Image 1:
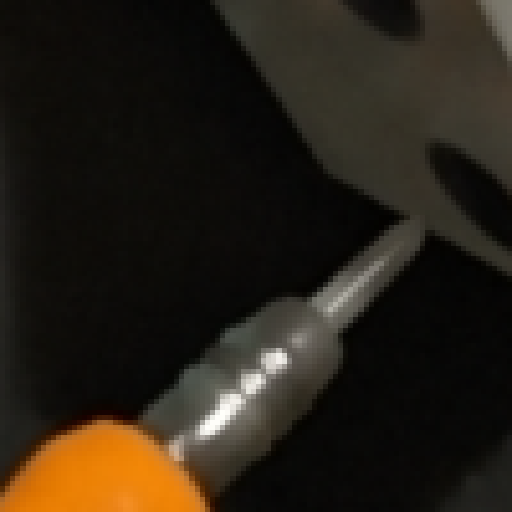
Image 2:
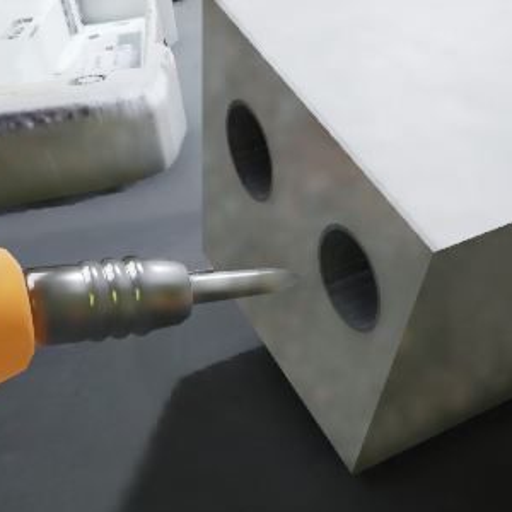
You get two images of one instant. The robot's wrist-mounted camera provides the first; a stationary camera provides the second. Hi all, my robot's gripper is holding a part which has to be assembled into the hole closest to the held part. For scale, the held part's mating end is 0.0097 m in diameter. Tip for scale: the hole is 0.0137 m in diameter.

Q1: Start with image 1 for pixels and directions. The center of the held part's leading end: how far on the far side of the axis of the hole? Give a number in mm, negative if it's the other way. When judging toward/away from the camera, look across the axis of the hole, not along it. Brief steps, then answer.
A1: Image 1: leading end at (427, 217), hole at (483, 201)
Image 2: leading end at (297, 277), hole at (347, 279)
Let g be the gap along the axis, d the offset away from image 1's camera, and s the offset downward in image 1
s ≈ -2.6 mm
In image 1 it looks 4.8 mm out along the axis: 0.95 g + 0.32 d = 4.8
In image 2 it looks -2.6 mm across the axis (down is positive): 0.98 d + 0.22 s = -2.6
Solving: g = 5.7 mm, d = -2.1 mm
Answer: -2.1

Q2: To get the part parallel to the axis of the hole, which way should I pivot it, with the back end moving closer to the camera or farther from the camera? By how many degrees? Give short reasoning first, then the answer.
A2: If it were straight, the part would be seen about 73° from end-on
It's seen about 61° from end-on
Its back end leans 73 - 61 = 12° closer to the camera, so its leading end points farther from the camera
Answer: 12° farther

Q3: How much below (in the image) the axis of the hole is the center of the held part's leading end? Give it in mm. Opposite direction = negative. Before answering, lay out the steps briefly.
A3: Leading end at (427, 217), hole at (483, 201)
Gap along the axis ≈ 5.8 mm
Pushed straight in, it lands at (469, 176)
Its miss has a component of 28.2 px up in the image
Scale that way ≈ 10.81 px/mm
Offset = 28.2 / 10.81 = 2.6 mm
Answer: -2.6
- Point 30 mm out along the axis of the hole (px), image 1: (259, 420)
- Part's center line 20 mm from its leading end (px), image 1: (282, 357)
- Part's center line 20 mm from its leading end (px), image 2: (152, 294)
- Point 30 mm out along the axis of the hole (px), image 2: (139, 359)
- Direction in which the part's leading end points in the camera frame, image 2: [0.90, -0.17, 0.39]
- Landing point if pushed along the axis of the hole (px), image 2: (334, 263)
